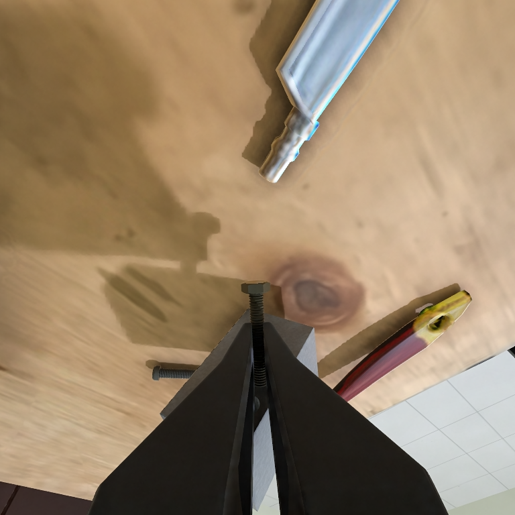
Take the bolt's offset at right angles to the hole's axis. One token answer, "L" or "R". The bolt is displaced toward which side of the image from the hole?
R
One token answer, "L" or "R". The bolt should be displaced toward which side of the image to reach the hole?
L
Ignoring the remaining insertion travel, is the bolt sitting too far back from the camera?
Yes.
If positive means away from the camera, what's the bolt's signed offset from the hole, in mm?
+5.4 mm
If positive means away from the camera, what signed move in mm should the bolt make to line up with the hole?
-5.4 mm
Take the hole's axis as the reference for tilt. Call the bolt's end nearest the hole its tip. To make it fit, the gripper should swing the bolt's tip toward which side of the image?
Right
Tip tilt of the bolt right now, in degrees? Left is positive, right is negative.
+12°
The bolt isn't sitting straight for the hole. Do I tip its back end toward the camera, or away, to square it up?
Toward
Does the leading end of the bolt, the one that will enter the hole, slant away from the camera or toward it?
toward
